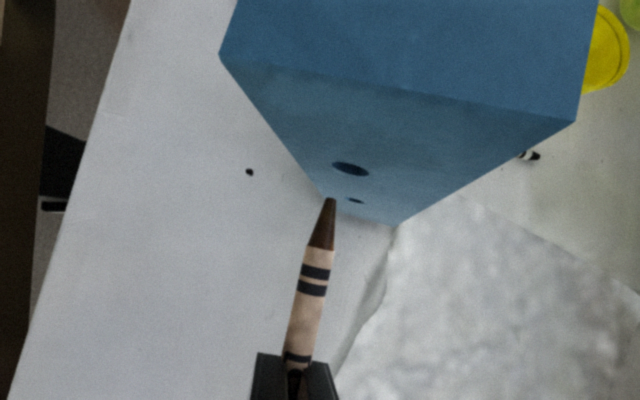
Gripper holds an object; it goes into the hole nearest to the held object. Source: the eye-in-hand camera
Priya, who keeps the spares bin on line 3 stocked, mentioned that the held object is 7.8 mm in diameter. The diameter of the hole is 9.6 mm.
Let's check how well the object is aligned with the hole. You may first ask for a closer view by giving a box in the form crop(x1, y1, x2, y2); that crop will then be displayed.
crop(250, 120, 440, 310)
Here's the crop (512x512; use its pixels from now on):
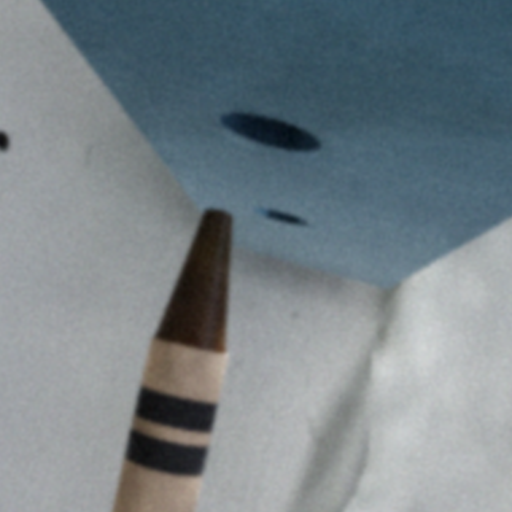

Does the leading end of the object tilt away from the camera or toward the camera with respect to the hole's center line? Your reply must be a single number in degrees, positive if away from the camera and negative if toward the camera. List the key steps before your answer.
If it were straight, the object would be seen about 82° from end-on
It's seen about 82° from end-on
Its rear end leans 82 - 82 = 0°
=> 0

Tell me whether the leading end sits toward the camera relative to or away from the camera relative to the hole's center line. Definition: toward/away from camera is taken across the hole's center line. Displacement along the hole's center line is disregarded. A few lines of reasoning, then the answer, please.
Leading end at (219,211), hole at (269,132)
Gap along the axis ≈ 7.1 mm
Pushed straight in, it lands at (238,144)
Its miss has a component of 19.9 px away from the camera
Scale that way ≈ 2.48 px/mm
Offset = 19.9 / 2.48 = 8.0 mm
=> away

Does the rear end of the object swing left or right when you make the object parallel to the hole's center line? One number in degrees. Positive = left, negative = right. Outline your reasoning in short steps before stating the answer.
Leading end at (219,211)
20 mm back along its center line: (175,409)
If it were straight, that would be at (161,405)
The difference has a component of 14.7 px right
At about 10.26 px/mm, that's 14.7 / 10.26 = 1.4 mm
Its rear end leans asin(1.4 / 20) = 4° that way, so its leading end points left
=> 4
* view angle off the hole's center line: 75°
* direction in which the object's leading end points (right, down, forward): [0.22, -0.97, 0.13]
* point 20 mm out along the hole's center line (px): (207,346)
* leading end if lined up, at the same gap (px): (248,207)
